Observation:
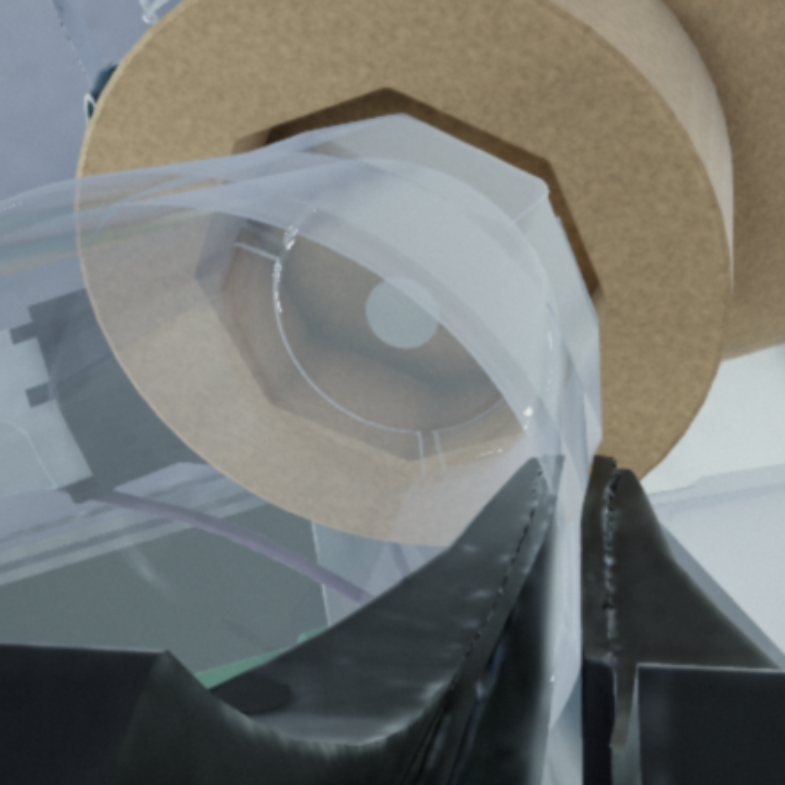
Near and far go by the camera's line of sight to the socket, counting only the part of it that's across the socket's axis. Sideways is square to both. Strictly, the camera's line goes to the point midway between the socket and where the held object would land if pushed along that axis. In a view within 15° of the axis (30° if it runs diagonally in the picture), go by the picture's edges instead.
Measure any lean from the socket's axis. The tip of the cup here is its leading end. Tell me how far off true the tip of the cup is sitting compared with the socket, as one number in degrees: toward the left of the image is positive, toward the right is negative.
-6°

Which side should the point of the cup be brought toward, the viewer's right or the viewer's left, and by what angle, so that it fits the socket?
The viewer's left, 6°

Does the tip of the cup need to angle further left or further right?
Further left

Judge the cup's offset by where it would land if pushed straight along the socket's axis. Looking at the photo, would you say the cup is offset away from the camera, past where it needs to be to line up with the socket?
No

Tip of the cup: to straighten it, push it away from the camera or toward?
Toward

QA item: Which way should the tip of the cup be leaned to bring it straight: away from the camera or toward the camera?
The tip should be leaned 9° toward the camera.

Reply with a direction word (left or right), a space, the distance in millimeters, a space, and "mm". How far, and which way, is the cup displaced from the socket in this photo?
right 2.4 mm

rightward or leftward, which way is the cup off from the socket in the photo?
rightward

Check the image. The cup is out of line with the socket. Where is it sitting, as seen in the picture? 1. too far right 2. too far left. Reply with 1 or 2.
1
